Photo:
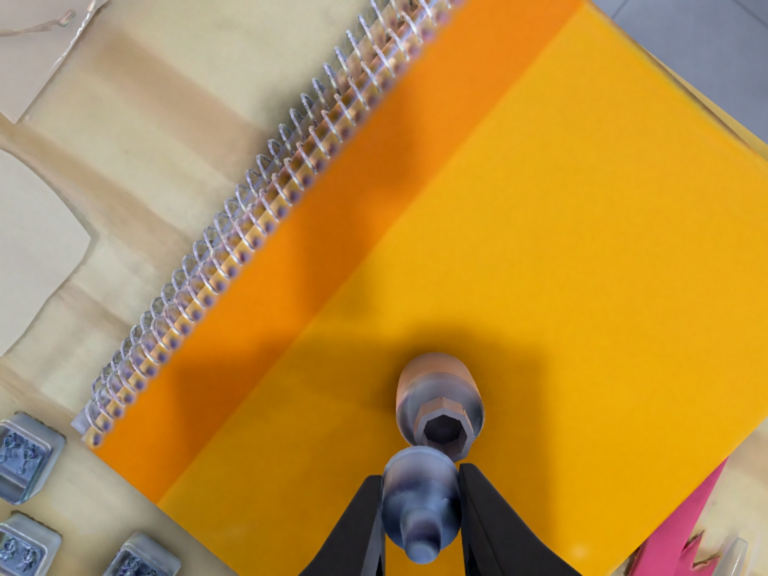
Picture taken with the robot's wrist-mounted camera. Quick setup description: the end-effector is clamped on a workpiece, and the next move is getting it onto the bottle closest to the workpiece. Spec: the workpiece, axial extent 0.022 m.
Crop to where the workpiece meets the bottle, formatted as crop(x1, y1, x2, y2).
crop(340, 360, 540, 560)
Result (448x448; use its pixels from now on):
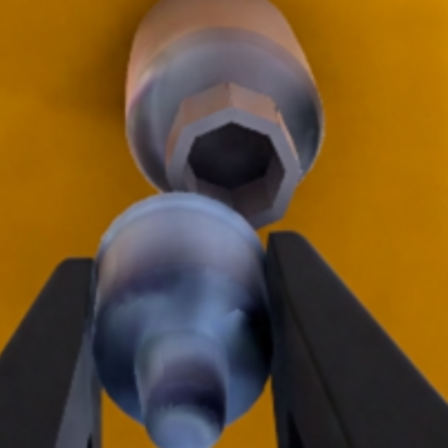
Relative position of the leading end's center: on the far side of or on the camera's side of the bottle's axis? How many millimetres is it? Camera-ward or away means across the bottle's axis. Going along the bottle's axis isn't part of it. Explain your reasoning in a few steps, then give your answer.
Leading end at [182, 274], bottle at [233, 172]
Gap along the axis ≈ 1.7 mm
Pushed straight on, it lands at [182, 266]
Its miss has a component of 90.7 px away from the camera
Scale that way ≈ 10.18 px/mm
Offset = 90.7 / 10.18 = 8.9 mm
Answer: 8.9 mm to the far side
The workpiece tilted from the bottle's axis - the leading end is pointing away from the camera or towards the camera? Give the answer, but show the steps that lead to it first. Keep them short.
If it were straight, the workpiece would be seen about 25° from end-on
It's seen about 30° from end-on
Its rear end leans 30 - 25 = 5° away from the camera, so its leading end points towards the camera
Answer: towards
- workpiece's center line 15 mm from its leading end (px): [185, 372]
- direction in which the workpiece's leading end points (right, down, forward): [0.06, -0.16, 0.99]
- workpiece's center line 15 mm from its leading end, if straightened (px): [184, 358]
